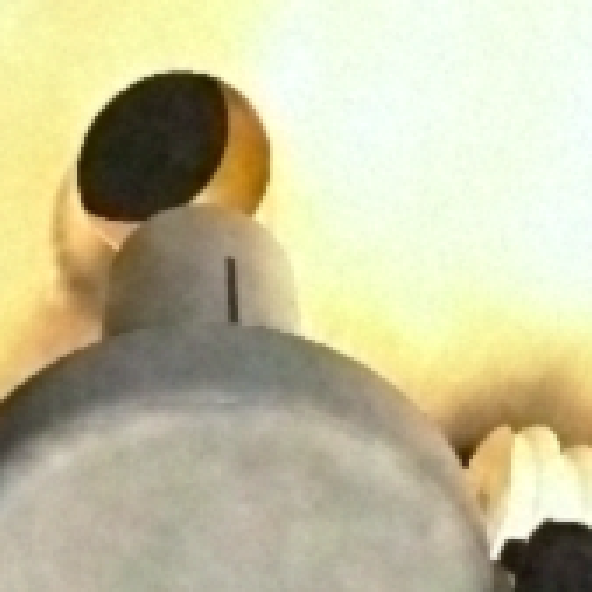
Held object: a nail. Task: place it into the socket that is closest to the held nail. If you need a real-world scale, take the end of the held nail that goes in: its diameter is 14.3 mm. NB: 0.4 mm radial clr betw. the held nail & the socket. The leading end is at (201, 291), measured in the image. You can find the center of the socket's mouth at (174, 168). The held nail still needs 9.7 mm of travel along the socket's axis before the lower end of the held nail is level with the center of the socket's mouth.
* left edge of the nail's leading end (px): (106, 289)
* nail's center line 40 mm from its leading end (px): (205, 540)
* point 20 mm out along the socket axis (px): (249, 244)
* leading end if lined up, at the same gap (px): (209, 203)
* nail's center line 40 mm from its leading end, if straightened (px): (381, 495)
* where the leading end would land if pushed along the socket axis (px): (167, 252)
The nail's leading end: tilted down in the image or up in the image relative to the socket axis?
up
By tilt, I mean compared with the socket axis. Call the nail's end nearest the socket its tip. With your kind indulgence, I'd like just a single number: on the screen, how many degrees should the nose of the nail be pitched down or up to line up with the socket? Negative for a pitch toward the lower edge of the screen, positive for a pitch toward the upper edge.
-4°
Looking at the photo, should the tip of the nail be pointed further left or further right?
It should be pointed further left.
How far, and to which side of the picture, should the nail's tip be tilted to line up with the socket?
15° to the left
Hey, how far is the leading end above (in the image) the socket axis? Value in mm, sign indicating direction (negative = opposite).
-7
